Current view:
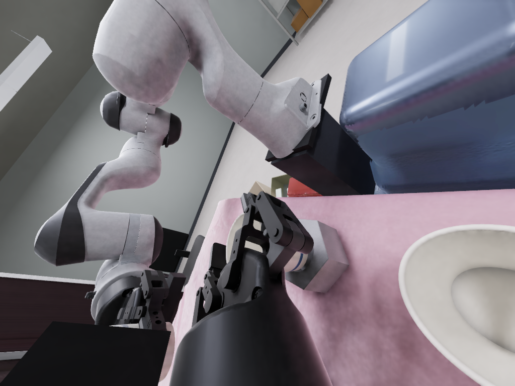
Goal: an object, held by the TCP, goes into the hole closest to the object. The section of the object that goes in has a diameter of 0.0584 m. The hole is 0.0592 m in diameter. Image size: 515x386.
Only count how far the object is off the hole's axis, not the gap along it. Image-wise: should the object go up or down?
Up
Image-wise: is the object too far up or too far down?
Too far down
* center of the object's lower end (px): [292, 250]
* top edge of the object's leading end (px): [295, 231]
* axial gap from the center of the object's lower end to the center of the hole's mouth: 6.7 mm
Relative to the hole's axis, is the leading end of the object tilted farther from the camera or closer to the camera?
farther
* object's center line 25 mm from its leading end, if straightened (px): [279, 246]
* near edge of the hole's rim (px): [313, 253]
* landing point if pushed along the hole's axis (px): [295, 251]
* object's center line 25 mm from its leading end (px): [279, 248]
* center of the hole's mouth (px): [296, 248]
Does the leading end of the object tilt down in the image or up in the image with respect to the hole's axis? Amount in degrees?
6 degrees up
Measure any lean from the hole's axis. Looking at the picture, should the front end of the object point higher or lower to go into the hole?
lower
